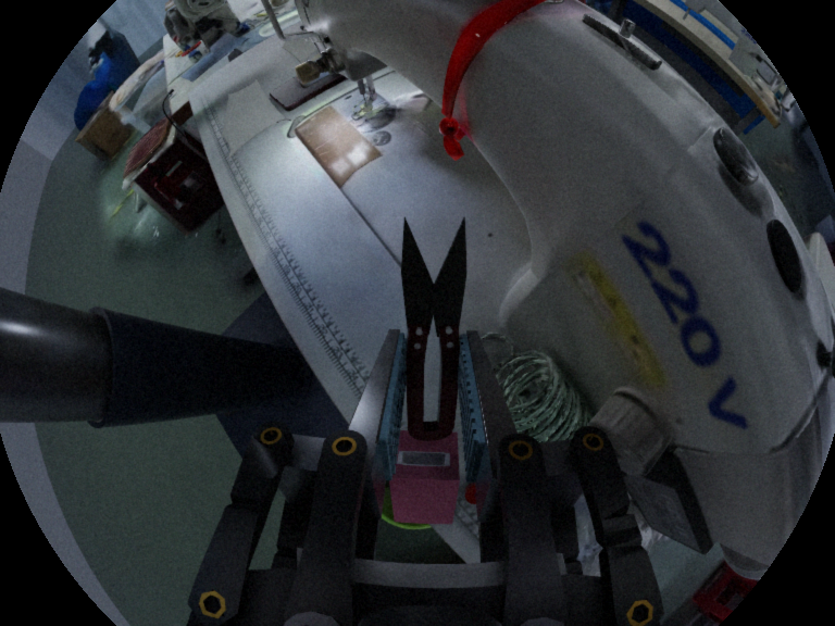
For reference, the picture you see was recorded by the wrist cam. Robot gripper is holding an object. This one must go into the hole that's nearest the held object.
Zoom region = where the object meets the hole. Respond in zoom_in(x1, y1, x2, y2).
zoom_in(290, 250, 540, 500)
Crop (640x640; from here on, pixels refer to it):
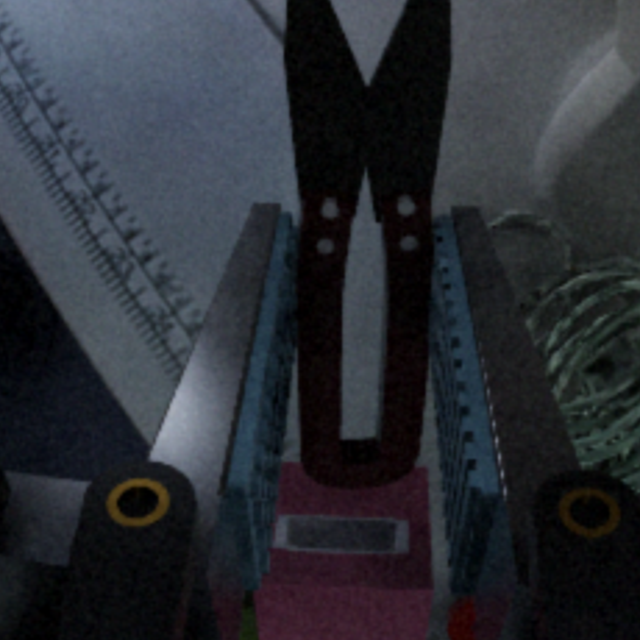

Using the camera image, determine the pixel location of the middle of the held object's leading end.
[357, 476]

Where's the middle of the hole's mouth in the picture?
[341, 534]

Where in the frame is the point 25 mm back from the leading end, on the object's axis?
[360, 390]

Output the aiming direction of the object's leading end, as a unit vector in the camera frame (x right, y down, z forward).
[0.00, 0.91, 0.42]

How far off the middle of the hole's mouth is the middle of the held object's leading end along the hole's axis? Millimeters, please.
19.7 mm

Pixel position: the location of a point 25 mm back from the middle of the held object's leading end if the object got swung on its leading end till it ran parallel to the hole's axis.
[360, 385]

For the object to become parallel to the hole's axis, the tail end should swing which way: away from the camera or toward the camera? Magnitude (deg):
3° away

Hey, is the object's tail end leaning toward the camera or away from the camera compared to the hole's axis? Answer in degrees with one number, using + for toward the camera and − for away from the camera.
+3

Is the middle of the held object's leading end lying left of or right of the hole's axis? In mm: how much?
3.3 mm right

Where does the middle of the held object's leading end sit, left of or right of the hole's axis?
Right

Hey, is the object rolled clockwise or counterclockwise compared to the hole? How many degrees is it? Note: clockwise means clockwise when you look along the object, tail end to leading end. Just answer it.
7° counterclockwise

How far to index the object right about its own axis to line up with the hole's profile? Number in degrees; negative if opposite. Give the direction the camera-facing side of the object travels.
-7

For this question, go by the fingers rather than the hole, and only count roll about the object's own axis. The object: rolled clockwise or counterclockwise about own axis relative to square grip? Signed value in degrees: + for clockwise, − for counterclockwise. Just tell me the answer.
-6

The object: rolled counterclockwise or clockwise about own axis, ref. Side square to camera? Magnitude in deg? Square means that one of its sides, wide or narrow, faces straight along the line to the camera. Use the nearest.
6° counterclockwise
